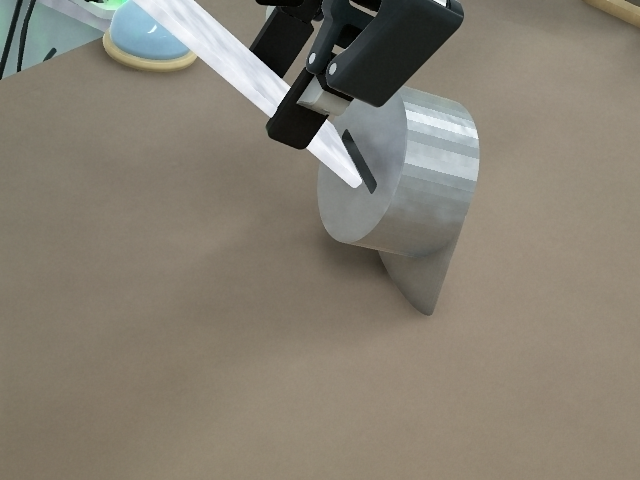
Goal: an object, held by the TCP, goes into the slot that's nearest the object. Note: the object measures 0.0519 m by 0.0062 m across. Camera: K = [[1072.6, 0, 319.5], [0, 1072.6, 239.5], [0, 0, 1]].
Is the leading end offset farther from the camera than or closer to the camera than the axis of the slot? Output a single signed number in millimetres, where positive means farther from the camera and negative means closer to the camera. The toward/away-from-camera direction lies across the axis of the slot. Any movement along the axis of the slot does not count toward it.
-0.1

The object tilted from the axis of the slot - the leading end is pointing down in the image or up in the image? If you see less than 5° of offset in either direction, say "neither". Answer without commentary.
down

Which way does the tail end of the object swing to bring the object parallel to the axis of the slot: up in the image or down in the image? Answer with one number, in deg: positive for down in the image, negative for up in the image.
21

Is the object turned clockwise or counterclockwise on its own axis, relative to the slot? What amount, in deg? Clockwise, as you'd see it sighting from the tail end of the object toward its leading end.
0°

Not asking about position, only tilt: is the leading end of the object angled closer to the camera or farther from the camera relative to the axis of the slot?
farther

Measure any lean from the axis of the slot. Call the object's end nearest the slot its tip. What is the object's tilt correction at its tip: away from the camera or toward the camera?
The tip needs 12° toward the camera.
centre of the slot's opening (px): [358, 160]
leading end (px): [344, 157]
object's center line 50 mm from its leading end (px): [282, 102]
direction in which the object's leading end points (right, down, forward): [0.61, 0.48, 0.63]
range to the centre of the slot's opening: 55.2 cm
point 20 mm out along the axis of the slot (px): [325, 151]
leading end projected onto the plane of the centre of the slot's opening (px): [358, 160]
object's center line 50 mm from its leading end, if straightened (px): [257, 134]
